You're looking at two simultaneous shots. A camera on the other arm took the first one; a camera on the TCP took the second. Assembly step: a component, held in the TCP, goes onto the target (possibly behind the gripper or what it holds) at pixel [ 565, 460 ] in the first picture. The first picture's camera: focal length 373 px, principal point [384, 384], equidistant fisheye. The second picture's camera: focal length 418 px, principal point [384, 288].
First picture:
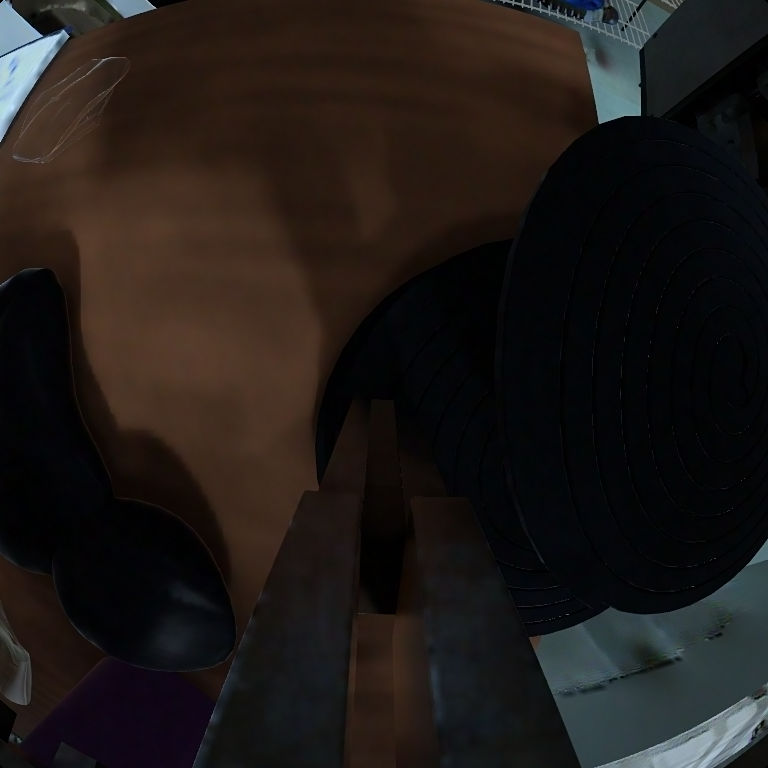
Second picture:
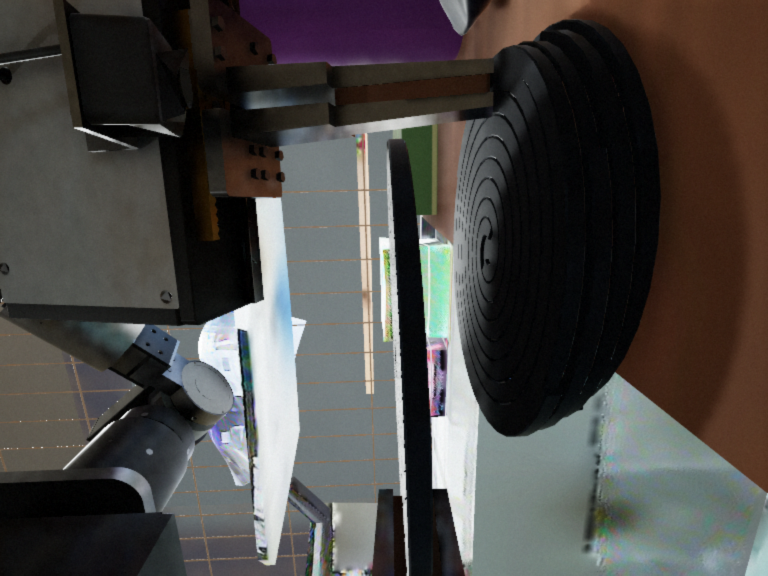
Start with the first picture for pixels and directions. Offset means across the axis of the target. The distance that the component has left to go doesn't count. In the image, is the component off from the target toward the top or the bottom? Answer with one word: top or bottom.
top

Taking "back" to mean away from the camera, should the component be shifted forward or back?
forward

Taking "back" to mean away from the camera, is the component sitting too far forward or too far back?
too far back

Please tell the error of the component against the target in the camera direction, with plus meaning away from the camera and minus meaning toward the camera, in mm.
+25 mm

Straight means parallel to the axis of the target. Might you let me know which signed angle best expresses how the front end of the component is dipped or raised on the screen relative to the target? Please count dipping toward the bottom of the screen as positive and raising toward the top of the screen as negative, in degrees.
-2°
